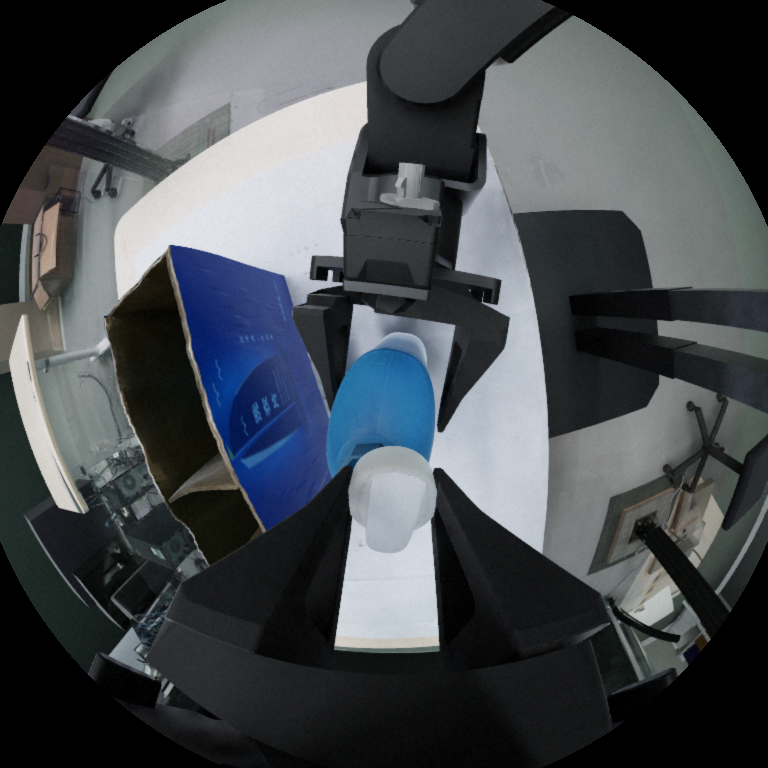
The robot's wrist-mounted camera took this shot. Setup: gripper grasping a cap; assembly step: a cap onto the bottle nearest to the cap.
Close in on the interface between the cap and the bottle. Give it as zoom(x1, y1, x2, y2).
zoom(300, 390, 480, 570)
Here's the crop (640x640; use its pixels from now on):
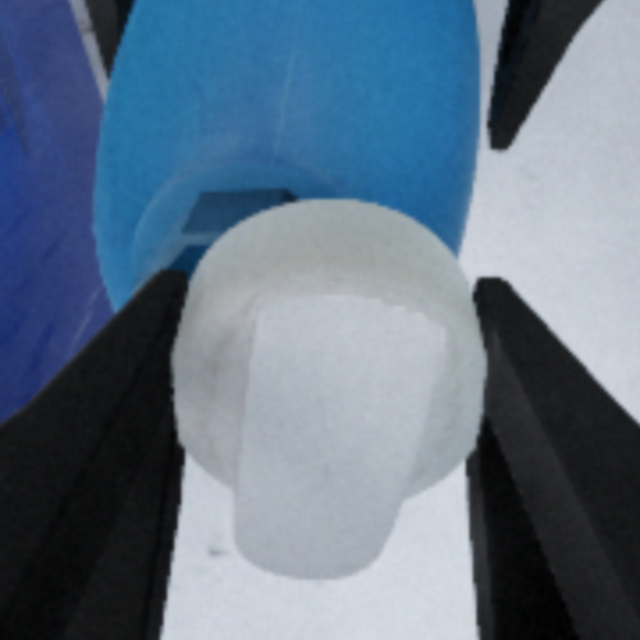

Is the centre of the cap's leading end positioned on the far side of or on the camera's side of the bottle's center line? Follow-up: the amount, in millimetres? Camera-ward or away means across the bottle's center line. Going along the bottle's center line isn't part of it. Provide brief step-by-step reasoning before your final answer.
Leading end at [329, 321], bottle at [242, 327]
Gap along the axis ≈ 2.4 mm
Pushed straight on, it lands at [330, 310]
Its miss has a component of 35.9 px towards the camera
Scale that way ≈ 7.33 px/mm
Offset = 35.9 / 7.33 = 4.9 mm
Answer: 4.9 mm to the camera's side

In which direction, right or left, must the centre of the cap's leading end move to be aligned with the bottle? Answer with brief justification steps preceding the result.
Leading end at [329, 321], bottle at [242, 327]
Gap along the axis ≈ 2.4 mm
Pushed straight on, it lands at [330, 310]
Its miss has a component of 81.8 px right
Scale that way ≈ 8.93 px/mm
Offset = 81.8 / 8.93 = 9.2 mm
Answer: left

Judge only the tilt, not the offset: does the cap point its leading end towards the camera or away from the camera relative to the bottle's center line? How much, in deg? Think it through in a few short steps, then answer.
If it were straight, the cap would be seen about 33° from end-on
It's seen about 37° from end-on
Its tail end leans 37 - 33 = 4° away from the camera, so its leading end points towards the camera
Answer: 4° towards

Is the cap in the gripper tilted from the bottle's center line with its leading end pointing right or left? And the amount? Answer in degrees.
5° left

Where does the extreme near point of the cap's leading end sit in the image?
[360, 199]

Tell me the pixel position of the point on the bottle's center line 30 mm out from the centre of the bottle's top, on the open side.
[189, 503]

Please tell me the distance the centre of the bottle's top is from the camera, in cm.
11.7 cm

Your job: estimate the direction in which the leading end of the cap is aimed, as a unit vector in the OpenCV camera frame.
[0.03, -0.30, 0.95]

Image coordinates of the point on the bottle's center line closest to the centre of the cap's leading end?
[239, 338]
